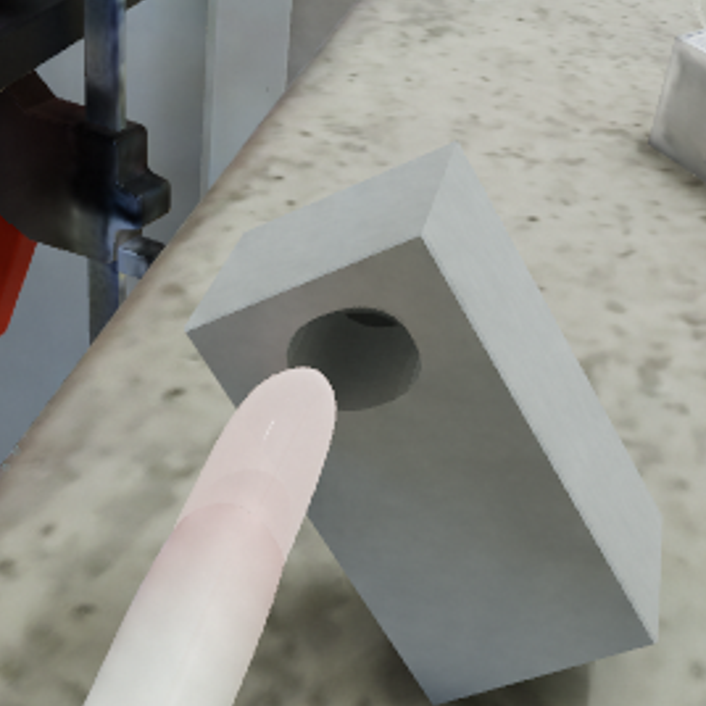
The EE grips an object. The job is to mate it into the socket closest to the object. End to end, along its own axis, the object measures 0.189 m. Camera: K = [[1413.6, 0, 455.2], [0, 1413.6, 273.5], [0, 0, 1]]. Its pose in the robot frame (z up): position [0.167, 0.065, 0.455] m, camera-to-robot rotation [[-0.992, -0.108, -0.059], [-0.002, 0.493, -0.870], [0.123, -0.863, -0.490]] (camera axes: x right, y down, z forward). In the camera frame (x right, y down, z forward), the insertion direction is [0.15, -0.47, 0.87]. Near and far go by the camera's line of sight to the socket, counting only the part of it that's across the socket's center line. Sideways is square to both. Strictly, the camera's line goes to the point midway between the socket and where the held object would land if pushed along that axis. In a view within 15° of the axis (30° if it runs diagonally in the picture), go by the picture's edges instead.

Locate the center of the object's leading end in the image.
[300, 385]
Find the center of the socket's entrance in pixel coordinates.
[353, 360]
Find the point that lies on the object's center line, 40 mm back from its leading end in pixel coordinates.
[184, 641]
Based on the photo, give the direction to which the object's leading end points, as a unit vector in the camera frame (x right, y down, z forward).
[0.16, -0.49, 0.86]
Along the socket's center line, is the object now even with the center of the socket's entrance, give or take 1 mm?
yes
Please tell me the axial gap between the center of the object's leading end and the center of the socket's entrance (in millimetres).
0.1 mm
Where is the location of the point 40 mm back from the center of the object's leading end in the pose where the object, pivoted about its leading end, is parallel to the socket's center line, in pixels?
[186, 635]
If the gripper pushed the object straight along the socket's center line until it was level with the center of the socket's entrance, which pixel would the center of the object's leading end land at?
[300, 385]
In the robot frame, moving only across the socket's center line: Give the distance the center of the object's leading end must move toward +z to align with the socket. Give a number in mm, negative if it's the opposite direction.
+4.6
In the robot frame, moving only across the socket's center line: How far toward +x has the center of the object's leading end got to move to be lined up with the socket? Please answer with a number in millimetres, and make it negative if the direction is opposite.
-5.5
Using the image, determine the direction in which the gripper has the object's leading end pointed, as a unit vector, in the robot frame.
[-0.15, -0.99, 0.02]
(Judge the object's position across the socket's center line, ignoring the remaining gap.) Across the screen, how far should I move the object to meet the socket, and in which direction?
4.2 mm to the right
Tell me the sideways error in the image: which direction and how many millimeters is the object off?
Left, 4.2 mm
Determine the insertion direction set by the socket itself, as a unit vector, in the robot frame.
[-0.15, -0.99, 0.00]
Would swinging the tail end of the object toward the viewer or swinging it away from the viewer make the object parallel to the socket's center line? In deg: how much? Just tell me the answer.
toward, 1°
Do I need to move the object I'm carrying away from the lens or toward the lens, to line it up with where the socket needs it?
I need to move it toward the lens.
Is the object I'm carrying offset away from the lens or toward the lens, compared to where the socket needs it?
It's offset away from the lens.
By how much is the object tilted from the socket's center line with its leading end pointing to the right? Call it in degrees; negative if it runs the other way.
0
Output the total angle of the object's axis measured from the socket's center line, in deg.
1°
